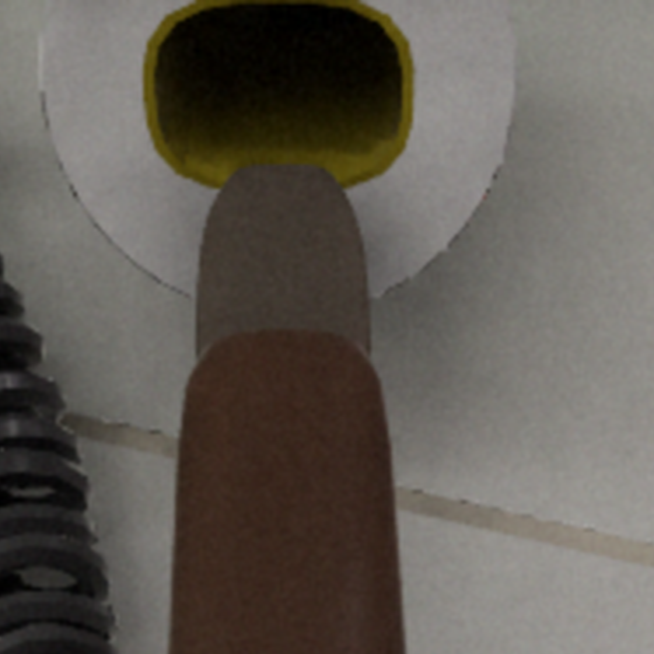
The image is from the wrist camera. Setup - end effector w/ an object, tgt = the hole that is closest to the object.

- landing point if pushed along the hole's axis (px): [282, 142]
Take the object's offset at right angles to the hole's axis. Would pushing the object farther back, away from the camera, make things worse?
Yes
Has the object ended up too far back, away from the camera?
Yes
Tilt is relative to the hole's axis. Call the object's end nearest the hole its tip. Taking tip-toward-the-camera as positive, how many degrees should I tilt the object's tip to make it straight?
-19 degrees
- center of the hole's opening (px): [278, 97]
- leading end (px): [281, 168]
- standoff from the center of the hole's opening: 5.7 mm
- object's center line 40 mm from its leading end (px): [285, 529]
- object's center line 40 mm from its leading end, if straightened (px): [272, 400]
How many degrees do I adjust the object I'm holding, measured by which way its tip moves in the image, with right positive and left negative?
2°
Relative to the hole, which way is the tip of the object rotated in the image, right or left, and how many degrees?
Left, 2 degrees
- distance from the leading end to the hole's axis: 4.1 mm
